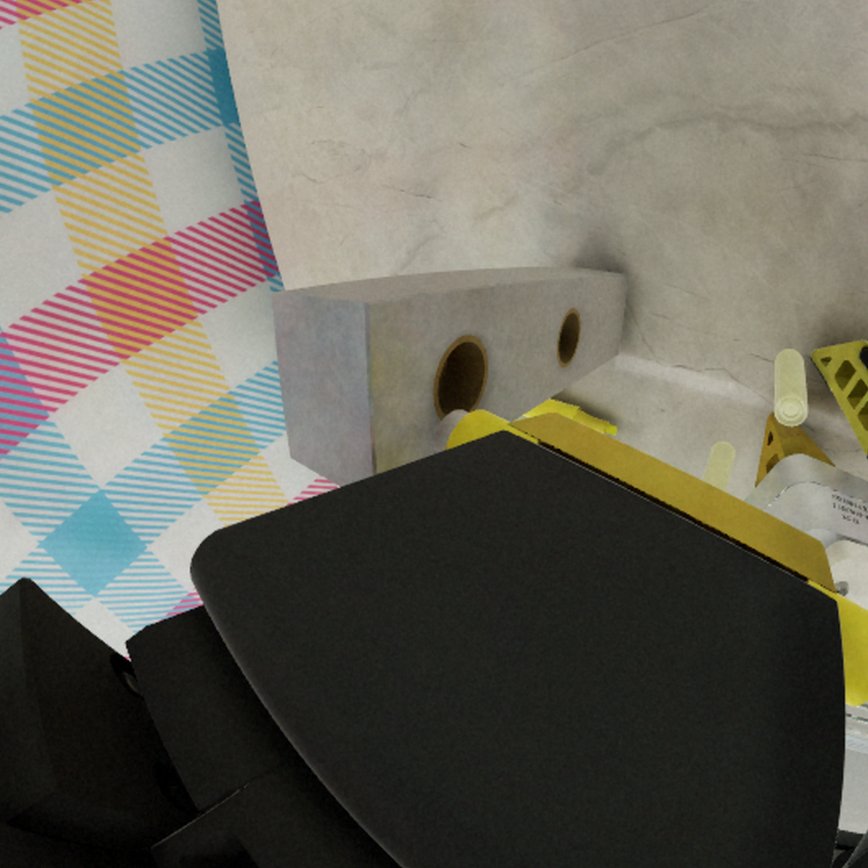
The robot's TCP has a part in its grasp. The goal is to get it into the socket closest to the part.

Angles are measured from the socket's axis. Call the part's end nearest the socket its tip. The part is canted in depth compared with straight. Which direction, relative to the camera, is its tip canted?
Away from the camera
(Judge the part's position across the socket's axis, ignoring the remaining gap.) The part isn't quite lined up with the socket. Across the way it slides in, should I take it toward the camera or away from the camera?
away
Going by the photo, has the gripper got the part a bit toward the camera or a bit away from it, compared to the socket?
A bit toward the camera, 1.6 mm.
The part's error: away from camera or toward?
Toward the camera.
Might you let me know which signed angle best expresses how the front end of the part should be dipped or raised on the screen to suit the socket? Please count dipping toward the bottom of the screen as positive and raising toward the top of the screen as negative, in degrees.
+7°
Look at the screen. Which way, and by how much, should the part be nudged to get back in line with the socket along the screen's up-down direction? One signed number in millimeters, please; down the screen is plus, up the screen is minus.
-11.9 mm
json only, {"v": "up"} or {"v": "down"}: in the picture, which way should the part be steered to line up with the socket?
{"v": "up"}
